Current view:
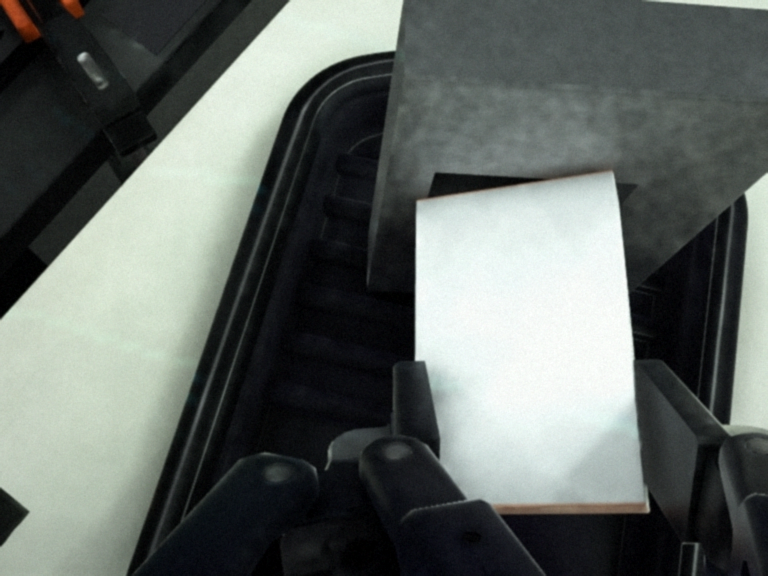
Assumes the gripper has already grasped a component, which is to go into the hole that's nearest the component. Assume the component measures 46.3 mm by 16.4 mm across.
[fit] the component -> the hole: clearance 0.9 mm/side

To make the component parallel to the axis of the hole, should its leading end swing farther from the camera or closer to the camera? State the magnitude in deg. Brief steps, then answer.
Leading end at [516, 200]
50 mm back along its center line: [526, 403]
If it were straight, that would be at [525, 404]
The difference has a component of 0.8 px closer to the camera
At about 0.91 px/mm, that's 0.8 / 0.91 = 0.9 mm
Its rear end leans asin(0.9 / 50) = 1° that way, so its leading end points farther from the camera
So: Closer, 1°
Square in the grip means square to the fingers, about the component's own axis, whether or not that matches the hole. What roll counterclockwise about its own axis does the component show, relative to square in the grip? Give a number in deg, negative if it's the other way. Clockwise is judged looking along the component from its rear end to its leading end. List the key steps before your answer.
Across its leading end, its midline runs from [425, 213] to [615, 185]
Square in the fingers, that would run from [421, 198] to [612, 202]
So it's rolled about 20° counterclockwise
So: 20
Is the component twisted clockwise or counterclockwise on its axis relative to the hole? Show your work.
Across its leading end, its midline runs from [425, 213] to [615, 185]
Matched to the hole, that would run from [422, 195] to [610, 205]
So it's rolled about 25° counterclockwise
So: Counterclockwise
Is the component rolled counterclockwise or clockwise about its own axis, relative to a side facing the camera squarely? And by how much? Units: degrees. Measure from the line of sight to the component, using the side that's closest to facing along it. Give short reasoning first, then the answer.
Across its leading end, its midline runs from [425, 213] to [615, 185]
Square to the camera, that would run from [422, 206] to [615, 194]
So it's rolled about 10° counterclockwise
So: Counterclockwise, 10°
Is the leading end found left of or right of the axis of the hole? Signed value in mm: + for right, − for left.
-2.7
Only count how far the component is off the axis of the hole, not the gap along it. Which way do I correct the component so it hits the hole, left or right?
right
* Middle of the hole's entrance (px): [527, 196]
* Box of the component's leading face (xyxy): [415, 169, 618, 227]
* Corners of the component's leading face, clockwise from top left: [415, 199], [612, 169], [618, 201], [435, 227]
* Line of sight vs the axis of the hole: 63°
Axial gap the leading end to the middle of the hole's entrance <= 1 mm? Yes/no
Yes
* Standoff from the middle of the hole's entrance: 0.9 mm
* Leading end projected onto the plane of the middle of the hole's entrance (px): [516, 197]
